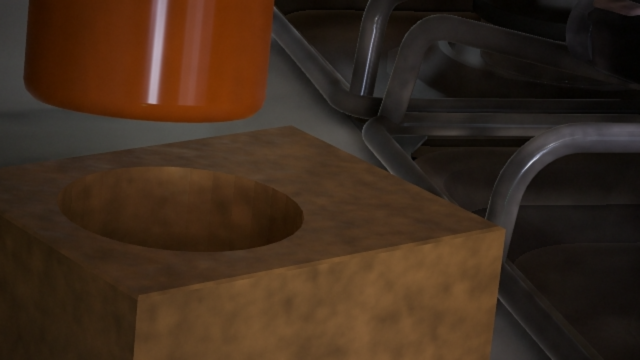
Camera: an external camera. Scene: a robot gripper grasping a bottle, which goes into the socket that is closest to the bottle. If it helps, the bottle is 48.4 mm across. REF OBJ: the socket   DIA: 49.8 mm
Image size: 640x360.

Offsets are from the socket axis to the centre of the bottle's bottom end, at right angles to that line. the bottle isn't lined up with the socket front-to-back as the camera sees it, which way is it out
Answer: forward, toward the camera
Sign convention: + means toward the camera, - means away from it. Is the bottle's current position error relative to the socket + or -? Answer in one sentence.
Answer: The error is +.
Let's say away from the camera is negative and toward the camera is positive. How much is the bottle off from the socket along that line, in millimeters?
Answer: +2 mm
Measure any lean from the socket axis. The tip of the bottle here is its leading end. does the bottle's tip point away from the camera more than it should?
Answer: no
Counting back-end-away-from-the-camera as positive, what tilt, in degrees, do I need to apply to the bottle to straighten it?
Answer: -10 degrees
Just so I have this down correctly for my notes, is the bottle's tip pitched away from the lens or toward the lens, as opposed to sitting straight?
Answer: Toward
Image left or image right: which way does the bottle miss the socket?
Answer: Image left
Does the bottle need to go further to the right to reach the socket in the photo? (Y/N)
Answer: Y
